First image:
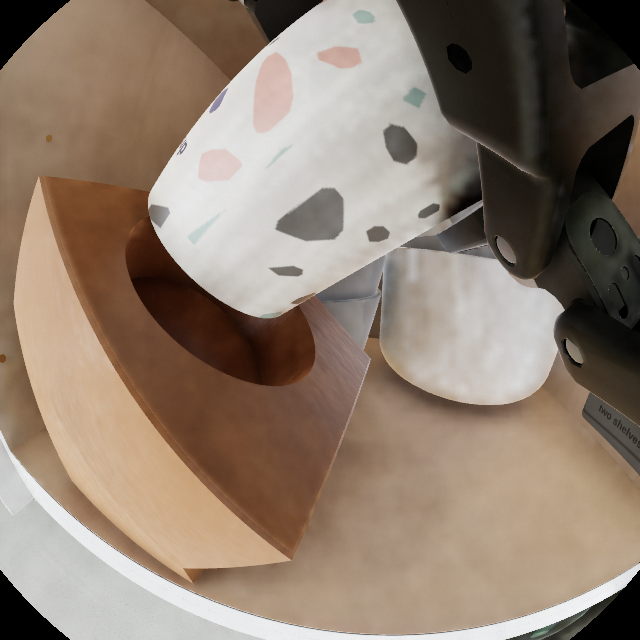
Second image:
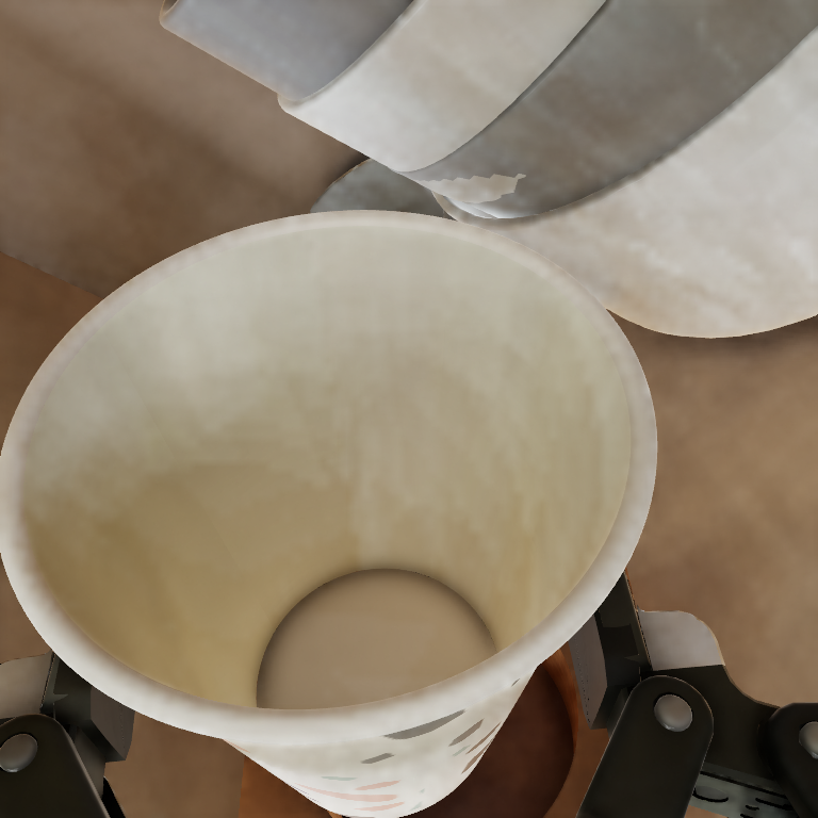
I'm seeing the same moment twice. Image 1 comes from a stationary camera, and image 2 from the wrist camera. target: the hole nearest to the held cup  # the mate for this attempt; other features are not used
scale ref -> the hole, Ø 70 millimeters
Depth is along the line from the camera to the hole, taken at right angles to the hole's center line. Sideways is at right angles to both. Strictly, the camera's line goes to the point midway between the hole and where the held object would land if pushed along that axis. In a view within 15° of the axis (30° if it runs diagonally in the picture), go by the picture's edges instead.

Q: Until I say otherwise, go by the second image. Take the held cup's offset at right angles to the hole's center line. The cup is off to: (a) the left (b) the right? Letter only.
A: a
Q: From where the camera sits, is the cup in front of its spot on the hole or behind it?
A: behind
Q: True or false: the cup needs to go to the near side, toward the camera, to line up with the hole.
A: True
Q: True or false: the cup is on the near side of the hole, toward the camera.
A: False
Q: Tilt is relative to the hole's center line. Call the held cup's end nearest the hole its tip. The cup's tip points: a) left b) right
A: a
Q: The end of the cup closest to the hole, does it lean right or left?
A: It leans left.
